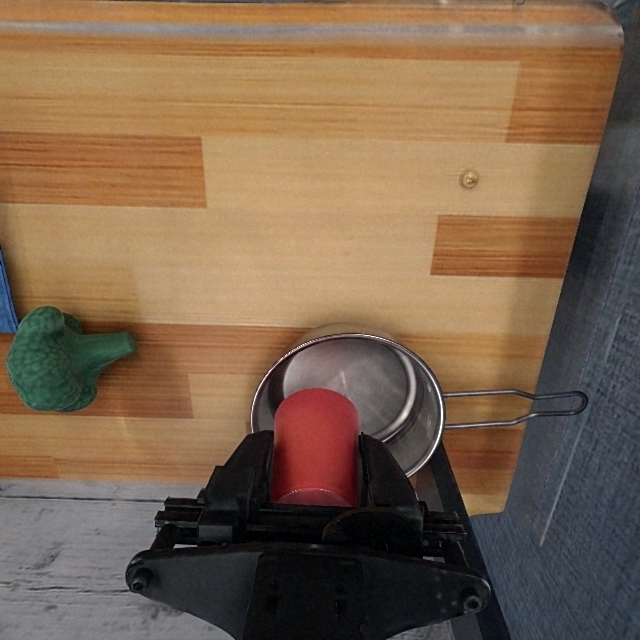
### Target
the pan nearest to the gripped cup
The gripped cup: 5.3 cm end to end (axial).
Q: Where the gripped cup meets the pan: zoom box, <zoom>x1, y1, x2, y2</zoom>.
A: <zoom>120, 260, 490, 630</zoom>
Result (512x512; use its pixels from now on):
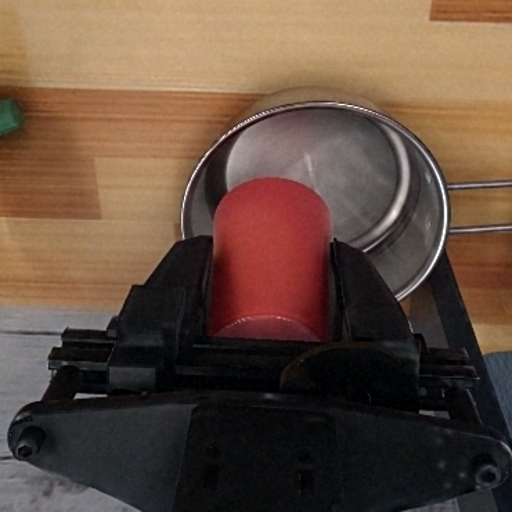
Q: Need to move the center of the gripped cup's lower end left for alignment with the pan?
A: no
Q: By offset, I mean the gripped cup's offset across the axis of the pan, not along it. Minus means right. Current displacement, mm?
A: 15 mm
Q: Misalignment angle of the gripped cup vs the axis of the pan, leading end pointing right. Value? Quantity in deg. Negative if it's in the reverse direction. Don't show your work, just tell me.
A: +1
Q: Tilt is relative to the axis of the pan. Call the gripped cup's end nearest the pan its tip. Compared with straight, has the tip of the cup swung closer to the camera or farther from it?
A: closer
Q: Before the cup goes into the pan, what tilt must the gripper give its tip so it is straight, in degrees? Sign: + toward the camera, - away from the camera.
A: -4°
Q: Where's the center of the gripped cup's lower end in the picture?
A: [273, 225]
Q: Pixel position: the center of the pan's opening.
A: [314, 222]
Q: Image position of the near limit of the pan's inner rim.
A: [313, 109]
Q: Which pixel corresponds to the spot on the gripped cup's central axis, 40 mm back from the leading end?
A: [268, 318]
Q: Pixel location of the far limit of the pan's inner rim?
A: [315, 318]
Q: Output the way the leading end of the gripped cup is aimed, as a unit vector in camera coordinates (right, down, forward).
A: [0.03, -0.45, 0.90]
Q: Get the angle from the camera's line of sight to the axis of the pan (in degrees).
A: 37 degrees
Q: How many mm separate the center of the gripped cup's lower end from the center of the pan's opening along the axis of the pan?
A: 2 mm
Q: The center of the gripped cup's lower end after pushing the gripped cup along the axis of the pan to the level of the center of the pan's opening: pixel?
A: [273, 222]
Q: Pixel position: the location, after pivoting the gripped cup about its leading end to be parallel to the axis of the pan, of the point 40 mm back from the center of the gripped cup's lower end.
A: [270, 311]
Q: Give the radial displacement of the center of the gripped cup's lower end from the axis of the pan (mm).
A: 15 mm
